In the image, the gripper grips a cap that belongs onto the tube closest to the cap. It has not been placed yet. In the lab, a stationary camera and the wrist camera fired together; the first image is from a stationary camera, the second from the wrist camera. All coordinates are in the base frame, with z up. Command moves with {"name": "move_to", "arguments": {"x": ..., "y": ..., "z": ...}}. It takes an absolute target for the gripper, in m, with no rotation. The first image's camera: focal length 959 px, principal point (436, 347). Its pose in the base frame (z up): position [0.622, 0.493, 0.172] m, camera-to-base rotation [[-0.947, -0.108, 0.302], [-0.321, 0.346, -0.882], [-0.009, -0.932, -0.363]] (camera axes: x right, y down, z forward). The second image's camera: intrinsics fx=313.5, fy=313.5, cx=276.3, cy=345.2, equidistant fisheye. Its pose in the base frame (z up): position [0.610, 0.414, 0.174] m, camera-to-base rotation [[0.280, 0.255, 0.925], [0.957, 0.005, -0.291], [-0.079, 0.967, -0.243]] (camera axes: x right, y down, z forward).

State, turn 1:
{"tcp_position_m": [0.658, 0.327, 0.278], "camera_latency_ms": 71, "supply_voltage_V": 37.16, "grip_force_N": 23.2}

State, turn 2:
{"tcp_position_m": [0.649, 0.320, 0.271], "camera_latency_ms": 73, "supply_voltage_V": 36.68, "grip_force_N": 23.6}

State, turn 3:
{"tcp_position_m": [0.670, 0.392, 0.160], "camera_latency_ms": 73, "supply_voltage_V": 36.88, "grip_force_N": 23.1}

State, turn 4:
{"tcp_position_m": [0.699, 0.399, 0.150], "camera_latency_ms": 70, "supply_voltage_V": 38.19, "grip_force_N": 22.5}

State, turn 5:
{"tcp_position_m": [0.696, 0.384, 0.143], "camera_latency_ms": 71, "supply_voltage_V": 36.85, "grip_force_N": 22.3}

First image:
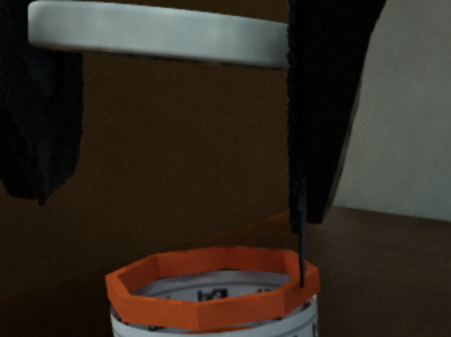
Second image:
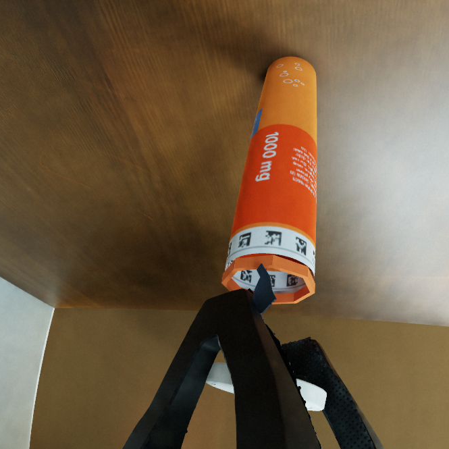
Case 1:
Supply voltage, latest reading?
36.85 V
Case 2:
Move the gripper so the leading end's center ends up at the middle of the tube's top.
{"name": "move_to", "arguments": {"x": 0.695, "y": 0.382, "z": 0.115}}
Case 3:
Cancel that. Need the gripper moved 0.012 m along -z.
{"name": "move_to", "arguments": {"x": 0.696, "y": 0.384, "z": 0.131}}
